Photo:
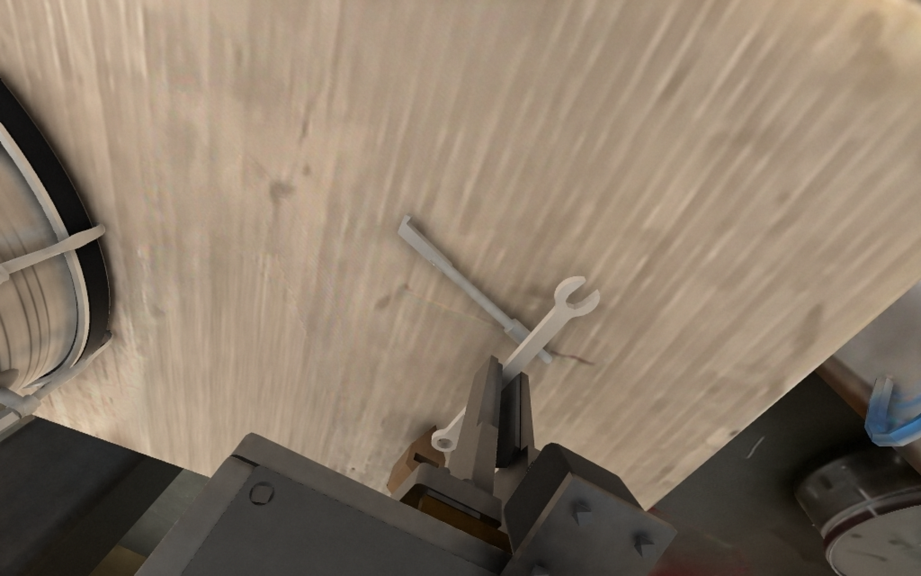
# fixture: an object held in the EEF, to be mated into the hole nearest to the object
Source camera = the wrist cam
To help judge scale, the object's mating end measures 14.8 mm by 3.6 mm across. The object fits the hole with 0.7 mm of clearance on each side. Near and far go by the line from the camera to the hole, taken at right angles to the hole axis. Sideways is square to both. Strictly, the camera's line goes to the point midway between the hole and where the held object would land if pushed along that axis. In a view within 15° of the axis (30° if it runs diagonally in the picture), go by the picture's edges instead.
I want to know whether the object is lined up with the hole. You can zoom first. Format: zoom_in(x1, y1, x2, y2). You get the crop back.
zoom_in(390, 400, 490, 500)
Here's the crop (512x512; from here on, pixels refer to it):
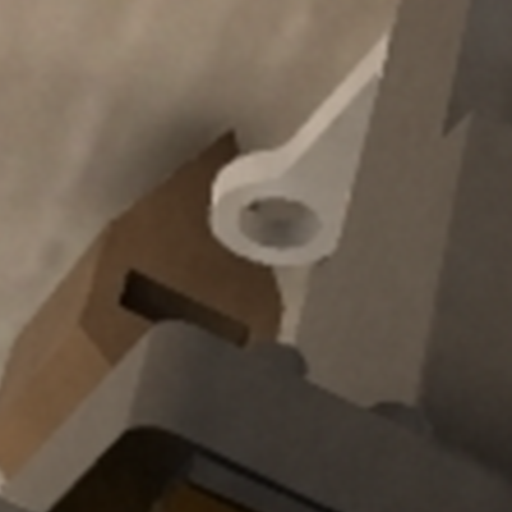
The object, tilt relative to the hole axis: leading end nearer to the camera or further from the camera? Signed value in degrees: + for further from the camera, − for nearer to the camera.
0
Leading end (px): (248, 243)
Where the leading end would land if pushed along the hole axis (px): (170, 331)
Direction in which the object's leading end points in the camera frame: [-0.49, 0.72, 0.49]
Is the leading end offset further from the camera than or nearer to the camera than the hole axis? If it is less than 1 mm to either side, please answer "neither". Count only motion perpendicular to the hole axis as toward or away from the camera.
Nearer
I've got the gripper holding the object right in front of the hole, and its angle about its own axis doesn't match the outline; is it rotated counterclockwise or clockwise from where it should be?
It's rotated 6° counterclockwise from where it should be.
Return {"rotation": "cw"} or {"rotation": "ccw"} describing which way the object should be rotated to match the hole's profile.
{"rotation": "cw"}
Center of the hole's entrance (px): (185, 316)
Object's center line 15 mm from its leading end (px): (314, 171)
